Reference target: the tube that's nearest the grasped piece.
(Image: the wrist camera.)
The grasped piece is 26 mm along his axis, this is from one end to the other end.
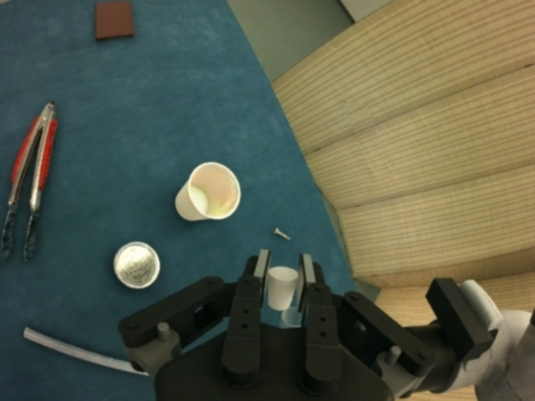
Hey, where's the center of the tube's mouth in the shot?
(294, 316)

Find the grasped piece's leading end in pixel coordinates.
(278, 305)

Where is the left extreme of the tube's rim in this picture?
(283, 314)

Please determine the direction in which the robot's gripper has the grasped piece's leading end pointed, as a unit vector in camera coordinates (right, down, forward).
[-0.11, 0.98, 0.17]

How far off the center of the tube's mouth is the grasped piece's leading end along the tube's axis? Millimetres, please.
16.7 mm

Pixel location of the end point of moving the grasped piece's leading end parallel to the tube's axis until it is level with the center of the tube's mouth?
(276, 320)

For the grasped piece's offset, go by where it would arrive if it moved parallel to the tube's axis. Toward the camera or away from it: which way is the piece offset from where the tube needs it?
Toward

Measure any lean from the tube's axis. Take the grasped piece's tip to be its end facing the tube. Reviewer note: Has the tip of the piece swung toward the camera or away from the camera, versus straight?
The tip has swung 12.1° toward the camera.

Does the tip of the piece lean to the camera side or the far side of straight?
It leans to the camera side, by 12.1°.

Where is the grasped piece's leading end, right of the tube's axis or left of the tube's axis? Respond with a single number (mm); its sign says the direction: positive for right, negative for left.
-13.2

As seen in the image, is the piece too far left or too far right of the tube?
Too far left
